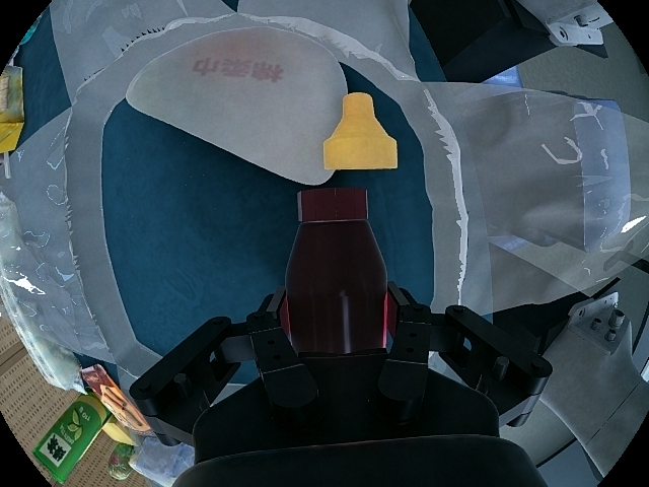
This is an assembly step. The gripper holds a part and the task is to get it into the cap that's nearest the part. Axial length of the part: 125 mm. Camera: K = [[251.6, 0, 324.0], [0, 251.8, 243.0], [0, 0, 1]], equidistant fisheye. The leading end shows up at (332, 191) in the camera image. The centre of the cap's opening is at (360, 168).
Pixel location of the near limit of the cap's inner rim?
(362, 167)
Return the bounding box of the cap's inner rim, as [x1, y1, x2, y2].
[328, 167, 393, 169]
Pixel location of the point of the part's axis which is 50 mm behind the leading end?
(336, 283)
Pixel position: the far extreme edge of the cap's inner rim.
(359, 169)
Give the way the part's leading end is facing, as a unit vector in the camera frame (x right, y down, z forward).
[-0.05, -0.99, -0.11]
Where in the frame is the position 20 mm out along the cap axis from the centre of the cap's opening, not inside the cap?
(361, 201)
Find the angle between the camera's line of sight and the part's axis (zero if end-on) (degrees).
85 deg
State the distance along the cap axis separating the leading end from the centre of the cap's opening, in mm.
12.1 mm
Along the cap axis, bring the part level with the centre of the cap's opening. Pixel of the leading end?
(331, 168)
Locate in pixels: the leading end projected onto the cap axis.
(361, 188)
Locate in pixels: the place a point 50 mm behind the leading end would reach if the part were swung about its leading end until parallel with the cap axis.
(335, 278)
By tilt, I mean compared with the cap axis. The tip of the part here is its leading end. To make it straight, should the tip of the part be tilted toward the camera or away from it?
The tip should be tilted 9° toward the camera.
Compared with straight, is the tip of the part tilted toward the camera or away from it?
The tip is tilted 9° away from the camera.
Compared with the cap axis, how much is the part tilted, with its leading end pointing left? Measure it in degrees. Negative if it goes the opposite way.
1
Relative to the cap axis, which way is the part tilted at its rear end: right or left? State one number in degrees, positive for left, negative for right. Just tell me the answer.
-1
